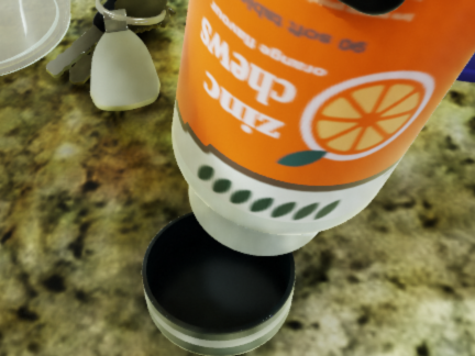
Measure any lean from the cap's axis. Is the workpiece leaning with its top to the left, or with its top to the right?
Top to the right
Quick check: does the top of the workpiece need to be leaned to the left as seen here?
Yes.
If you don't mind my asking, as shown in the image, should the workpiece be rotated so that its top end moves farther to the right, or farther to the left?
Its top end should move 10° farther to the left.
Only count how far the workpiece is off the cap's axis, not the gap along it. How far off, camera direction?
18.5 mm too far from the camera.
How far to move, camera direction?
18.5 mm toward the camera.
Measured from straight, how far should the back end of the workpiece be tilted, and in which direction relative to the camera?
6°, away from the camera
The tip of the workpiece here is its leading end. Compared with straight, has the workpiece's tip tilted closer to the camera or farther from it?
Farther from the camera.
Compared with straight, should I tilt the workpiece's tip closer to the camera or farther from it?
Closer to the camera.
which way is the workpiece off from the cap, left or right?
right
